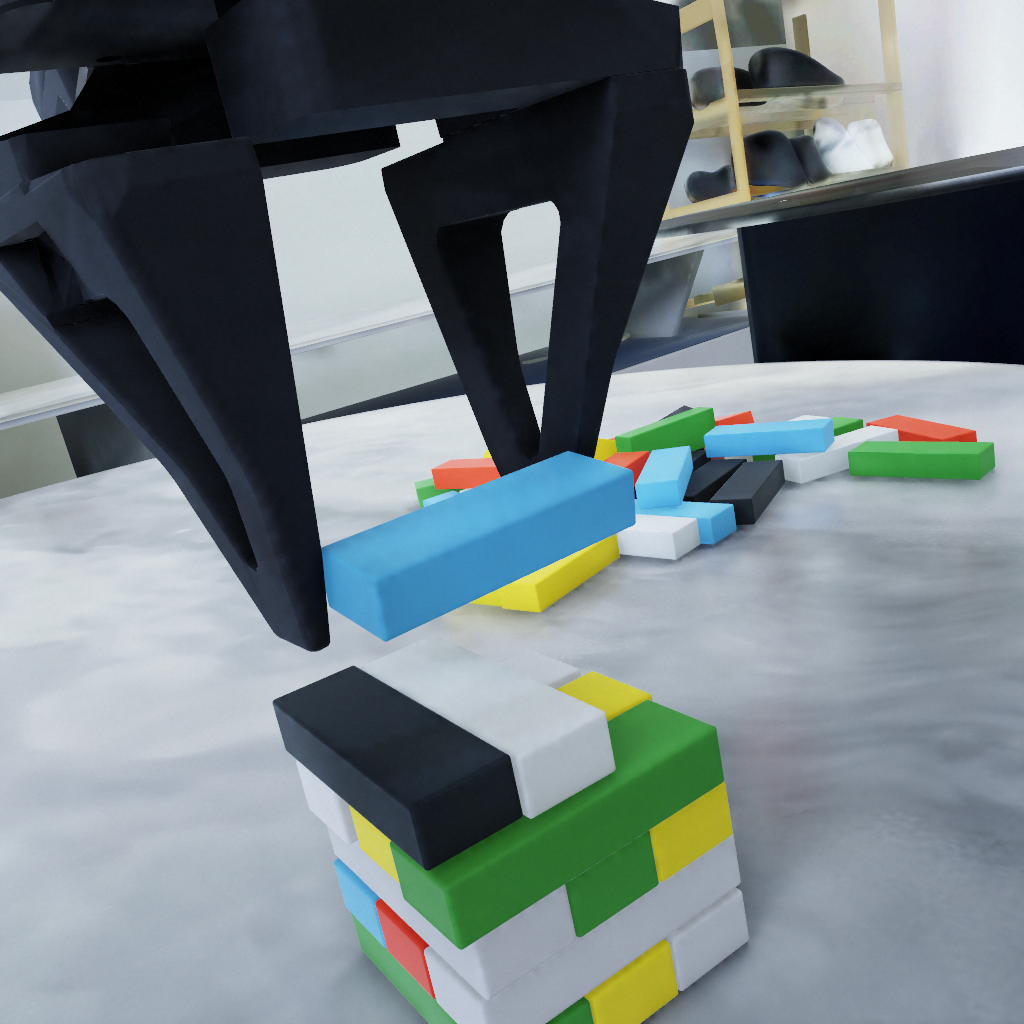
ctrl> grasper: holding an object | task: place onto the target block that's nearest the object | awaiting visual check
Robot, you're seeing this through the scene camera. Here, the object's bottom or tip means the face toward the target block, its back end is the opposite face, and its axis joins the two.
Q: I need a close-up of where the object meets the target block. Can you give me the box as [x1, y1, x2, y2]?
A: [220, 450, 660, 890]
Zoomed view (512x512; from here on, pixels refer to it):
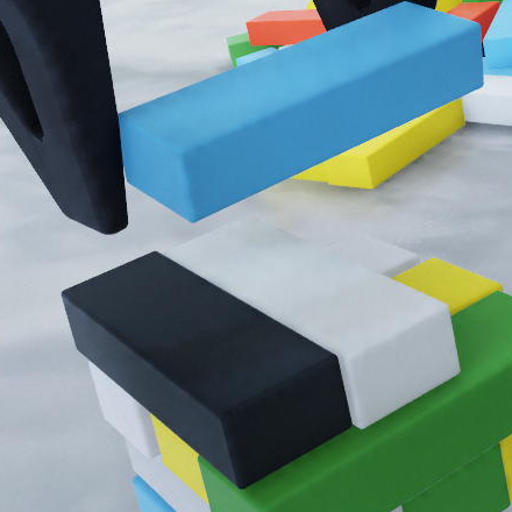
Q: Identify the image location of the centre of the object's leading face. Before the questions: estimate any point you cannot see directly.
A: (314, 133)
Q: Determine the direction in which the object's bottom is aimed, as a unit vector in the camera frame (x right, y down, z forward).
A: [0.10, 0.91, 0.39]
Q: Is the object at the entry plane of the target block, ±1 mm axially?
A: No
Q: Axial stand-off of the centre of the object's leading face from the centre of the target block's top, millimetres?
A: 28.7 mm
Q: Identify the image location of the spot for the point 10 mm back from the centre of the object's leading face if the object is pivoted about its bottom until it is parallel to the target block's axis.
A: (300, 64)
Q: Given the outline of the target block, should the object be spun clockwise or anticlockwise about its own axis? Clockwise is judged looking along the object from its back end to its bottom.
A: Clockwise
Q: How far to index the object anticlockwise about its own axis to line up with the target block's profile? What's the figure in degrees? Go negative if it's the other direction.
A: -3
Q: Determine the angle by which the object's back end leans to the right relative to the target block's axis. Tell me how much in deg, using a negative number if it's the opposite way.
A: 5
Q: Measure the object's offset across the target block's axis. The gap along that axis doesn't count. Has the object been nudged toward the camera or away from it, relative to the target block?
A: Toward it
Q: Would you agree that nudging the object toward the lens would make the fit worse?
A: Yes
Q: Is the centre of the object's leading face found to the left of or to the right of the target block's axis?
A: Left
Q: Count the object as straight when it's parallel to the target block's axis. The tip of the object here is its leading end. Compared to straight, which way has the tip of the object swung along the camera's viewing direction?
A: Away from the camera
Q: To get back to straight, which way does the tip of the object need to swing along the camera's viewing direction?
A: Toward the camera
